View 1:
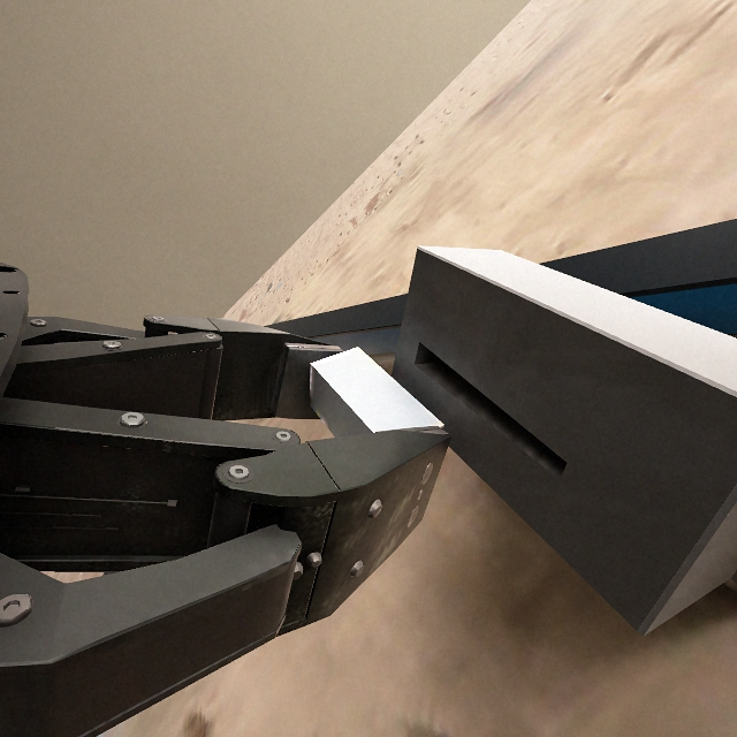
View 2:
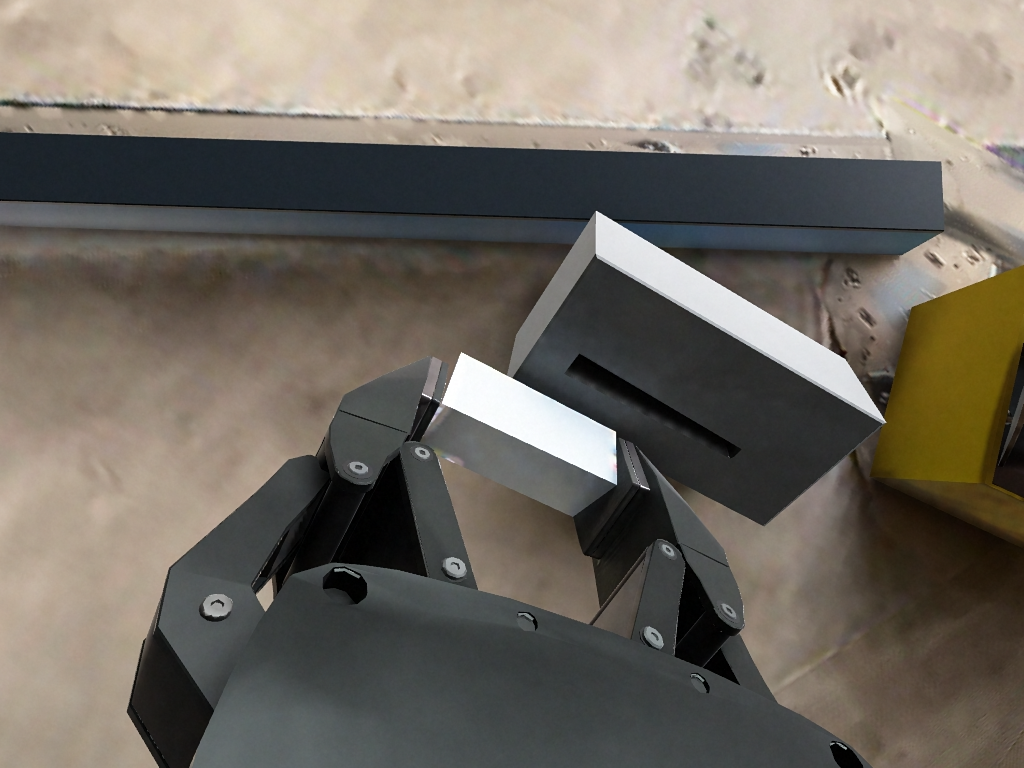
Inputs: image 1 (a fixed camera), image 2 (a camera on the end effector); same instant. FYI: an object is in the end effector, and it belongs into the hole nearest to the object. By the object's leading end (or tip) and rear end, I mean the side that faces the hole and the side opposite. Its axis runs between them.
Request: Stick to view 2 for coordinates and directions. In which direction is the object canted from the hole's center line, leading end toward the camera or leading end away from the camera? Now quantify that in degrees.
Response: toward, 8.9 degrees

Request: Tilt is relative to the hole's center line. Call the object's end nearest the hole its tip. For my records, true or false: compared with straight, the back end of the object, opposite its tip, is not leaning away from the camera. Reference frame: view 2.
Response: False

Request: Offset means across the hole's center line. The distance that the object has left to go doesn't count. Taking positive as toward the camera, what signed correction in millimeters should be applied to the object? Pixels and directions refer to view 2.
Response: -6.8 mm
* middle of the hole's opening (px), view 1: [477, 398]
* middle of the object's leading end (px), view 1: [396, 381]
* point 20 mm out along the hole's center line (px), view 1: [409, 409]
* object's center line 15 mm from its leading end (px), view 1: [352, 395]
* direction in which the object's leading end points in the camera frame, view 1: [0.87, -0.25, 0.44]
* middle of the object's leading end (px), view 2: [540, 393]
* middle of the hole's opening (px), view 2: [658, 408]
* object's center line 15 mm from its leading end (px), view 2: [533, 435]
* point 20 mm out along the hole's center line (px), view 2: [664, 456]
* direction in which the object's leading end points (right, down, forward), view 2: [0.15, -0.66, 0.73]
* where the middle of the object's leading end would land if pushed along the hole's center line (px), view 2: [541, 387]
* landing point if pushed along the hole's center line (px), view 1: [404, 380]
